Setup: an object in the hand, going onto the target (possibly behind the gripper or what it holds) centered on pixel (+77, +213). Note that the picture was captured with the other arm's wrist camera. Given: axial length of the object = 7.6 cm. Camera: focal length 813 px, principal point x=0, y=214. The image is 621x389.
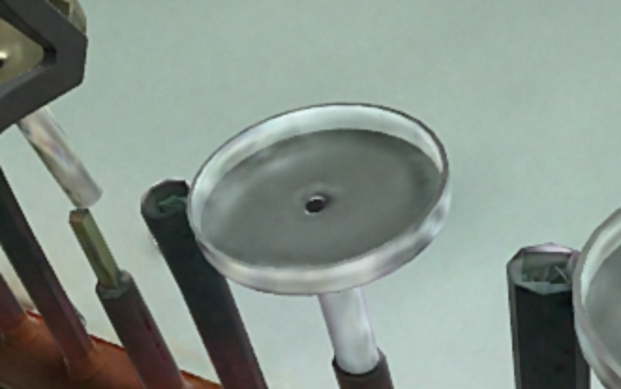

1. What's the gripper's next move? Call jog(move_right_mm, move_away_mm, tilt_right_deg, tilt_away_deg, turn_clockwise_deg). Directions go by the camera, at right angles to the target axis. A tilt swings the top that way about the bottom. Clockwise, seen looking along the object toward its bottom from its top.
jog(-6.1, -4.0, 6, 4, 0)
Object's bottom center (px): x=87, y=196
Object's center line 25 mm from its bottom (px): x=56, y=151
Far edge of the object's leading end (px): x=82, y=186
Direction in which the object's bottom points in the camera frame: [0.50, 0.62, 0.60]
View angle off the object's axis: 50 degrees
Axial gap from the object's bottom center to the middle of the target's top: 2.3 mm
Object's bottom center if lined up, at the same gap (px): x=75, y=209
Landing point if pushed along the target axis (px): x=89, y=200
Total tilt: 7 degrees
